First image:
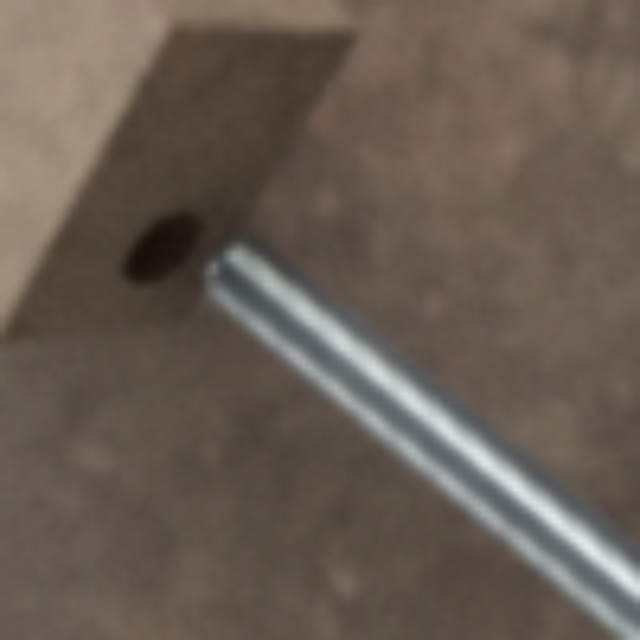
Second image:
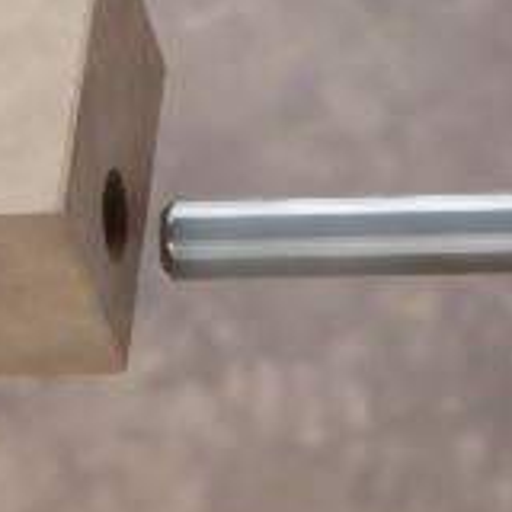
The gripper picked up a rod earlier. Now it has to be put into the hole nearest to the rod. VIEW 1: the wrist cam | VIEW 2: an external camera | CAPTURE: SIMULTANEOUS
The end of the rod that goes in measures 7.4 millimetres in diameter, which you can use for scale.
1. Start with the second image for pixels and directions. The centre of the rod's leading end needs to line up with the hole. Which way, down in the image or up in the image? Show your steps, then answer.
Leading end at (162, 240), hole at (115, 217)
Gap along the axis ≈ 3.1 mm
Pushed straight in, it lands at (129, 241)
Its miss has a component of 25.1 px down in the image
Scale that way ≈ 11.15 px/mm
Offset = 25.1 / 11.15 = 2.3 mm
Answer: up

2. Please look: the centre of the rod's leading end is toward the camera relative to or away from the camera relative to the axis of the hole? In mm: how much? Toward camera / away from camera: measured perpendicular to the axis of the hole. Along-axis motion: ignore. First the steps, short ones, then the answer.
The second image: leading end at (162, 240), hole at (115, 217)
The first image: leading end at (226, 260), hole at (163, 248)
Let g be the gap along the axis, d the offset away from the second image's camera, and s the offset downward in the second image
s ≈ 2.3 mm
In the second image it looks 4.1 mm out along the axis: 0.97 g + 0.24 d = 4.1
In the first image it looks 3.5 mm across the axis (right is positive): 0.93 d - 0.37 s = 3.5
Solving: g = 3.1 mm, d = 4.7 mm
Answer: away, 4.7 mm

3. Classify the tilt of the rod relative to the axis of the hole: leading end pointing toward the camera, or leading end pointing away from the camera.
toward

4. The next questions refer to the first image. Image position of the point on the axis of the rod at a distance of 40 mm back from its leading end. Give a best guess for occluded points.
(554, 529)

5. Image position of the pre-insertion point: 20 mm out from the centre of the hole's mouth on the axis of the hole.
(301, 398)

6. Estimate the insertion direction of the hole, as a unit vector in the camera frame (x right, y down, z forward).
[-0.66, -0.69, 0.31]

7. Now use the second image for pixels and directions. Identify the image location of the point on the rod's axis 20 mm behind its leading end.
(385, 234)

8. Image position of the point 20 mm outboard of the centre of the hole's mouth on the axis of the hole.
(337, 208)

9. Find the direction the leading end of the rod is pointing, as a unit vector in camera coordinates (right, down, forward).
[-0.99, 0.03, 0.15]

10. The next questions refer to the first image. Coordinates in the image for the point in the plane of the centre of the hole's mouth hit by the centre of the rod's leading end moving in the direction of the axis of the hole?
(205, 238)
